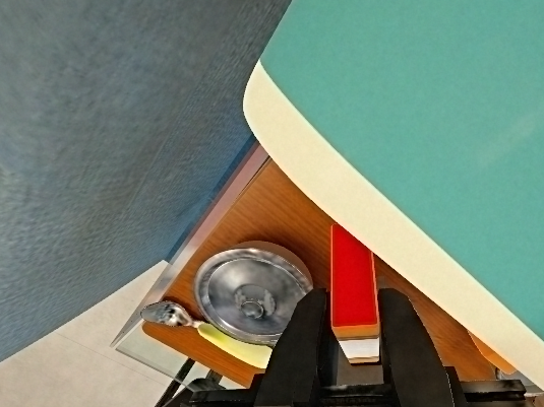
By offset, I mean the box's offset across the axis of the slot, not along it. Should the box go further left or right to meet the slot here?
right
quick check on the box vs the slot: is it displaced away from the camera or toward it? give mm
toward the camera, 1.7 mm
